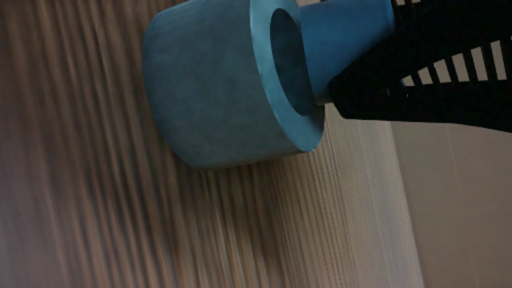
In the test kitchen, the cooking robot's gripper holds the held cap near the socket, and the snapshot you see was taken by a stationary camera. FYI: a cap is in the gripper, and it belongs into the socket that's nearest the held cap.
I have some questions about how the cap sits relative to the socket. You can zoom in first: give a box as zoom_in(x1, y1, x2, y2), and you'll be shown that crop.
zoom_in(240, 0, 450, 210)
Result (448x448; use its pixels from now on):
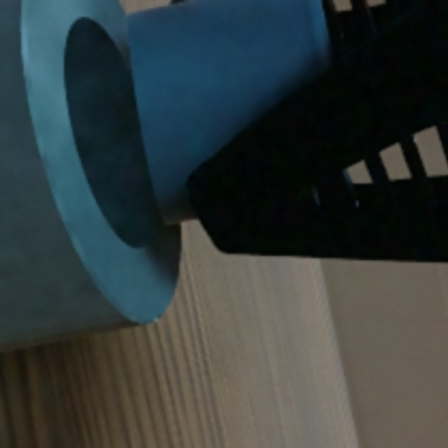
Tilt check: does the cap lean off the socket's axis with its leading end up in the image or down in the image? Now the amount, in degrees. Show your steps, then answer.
Leading end at x=149, y=120
20 mm back along its center line: x=283, y=94
If it were straight, that would be at x=279, y=83
The difference has a component of 11.2 px down in the image
At about 6.94 px/mm, that's 11.2 / 6.94 = 1.6 mm
Its rear end leans asin(1.6 / 20) = 5° that way, so its leading end points up in the image
Answer: 5 degrees up
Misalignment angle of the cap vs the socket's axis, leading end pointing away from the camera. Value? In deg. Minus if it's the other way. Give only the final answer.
-12
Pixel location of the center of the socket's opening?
x=115, y=133
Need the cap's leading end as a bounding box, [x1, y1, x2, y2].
[127, 13, 168, 224]
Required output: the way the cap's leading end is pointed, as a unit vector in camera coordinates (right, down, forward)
[-0.96, 0.15, 0.22]
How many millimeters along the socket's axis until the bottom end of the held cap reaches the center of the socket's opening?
6.3 mm
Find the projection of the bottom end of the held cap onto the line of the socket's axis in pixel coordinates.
x=153, y=123
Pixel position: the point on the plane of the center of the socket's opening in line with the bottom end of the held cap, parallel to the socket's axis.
x=111, y=131
